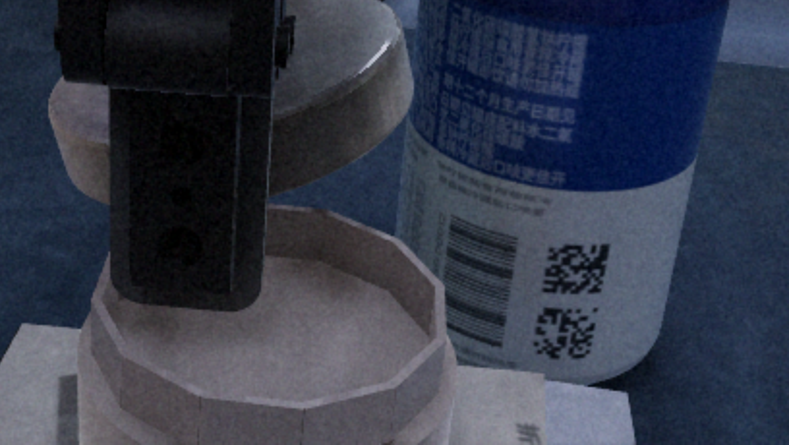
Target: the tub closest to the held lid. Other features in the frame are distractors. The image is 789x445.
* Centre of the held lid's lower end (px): (238, 123)
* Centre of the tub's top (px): (270, 291)
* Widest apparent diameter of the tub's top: 355 px
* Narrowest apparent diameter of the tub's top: 201 px
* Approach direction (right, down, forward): [-0.03, 0.90, 0.44]
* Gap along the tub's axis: 10 mm
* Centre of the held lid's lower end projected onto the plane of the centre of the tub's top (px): (236, 178)
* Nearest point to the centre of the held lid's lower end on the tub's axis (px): (274, 231)

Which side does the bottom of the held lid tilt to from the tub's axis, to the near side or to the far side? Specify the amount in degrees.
2 deg to the near side

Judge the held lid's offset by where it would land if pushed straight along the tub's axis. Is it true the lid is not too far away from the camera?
No

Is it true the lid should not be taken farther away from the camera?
Yes

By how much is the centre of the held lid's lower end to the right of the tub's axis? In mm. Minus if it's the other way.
-6

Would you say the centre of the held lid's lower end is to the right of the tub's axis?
No
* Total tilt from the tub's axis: 16 deg
